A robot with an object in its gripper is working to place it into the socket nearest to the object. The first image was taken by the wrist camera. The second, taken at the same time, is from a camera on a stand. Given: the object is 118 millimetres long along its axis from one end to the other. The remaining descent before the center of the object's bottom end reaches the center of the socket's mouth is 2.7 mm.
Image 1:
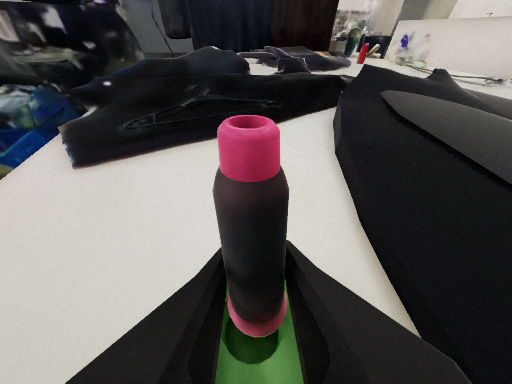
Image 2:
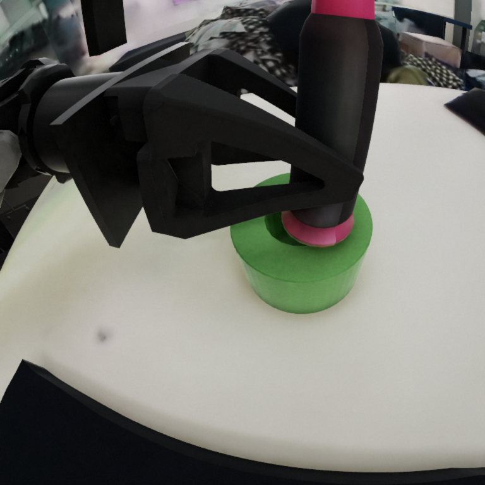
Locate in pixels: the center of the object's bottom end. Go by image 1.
(257, 301)

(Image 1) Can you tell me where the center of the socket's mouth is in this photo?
(251, 319)

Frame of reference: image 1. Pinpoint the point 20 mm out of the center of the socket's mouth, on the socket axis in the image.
(251, 309)

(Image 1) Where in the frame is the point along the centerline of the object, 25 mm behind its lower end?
(256, 283)

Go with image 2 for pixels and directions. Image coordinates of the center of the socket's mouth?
(300, 216)

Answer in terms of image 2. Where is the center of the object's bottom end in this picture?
(317, 219)

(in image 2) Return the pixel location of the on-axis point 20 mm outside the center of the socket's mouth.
(299, 191)

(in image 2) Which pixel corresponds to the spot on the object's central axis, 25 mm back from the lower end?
(322, 185)

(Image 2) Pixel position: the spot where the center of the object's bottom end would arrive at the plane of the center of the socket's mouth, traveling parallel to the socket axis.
(317, 222)

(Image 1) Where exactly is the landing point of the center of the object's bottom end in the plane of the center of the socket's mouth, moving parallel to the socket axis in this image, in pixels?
(257, 302)

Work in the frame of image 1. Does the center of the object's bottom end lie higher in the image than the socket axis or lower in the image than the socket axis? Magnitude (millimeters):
9.7 mm higher

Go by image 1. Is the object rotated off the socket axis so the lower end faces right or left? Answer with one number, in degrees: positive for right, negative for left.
2

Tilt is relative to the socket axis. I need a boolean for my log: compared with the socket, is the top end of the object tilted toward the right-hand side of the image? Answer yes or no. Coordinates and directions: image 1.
no

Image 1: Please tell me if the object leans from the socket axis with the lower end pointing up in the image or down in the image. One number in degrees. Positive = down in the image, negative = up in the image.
5

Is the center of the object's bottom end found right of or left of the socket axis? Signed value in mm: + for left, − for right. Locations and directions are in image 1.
-3.5

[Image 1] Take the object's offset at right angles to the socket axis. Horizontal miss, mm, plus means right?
3.5 mm

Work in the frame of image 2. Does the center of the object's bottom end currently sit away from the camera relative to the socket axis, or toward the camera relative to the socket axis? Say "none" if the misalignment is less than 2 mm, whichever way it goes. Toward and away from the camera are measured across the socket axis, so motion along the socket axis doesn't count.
Toward

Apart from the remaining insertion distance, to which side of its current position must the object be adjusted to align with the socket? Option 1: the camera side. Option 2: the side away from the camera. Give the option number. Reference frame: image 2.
2
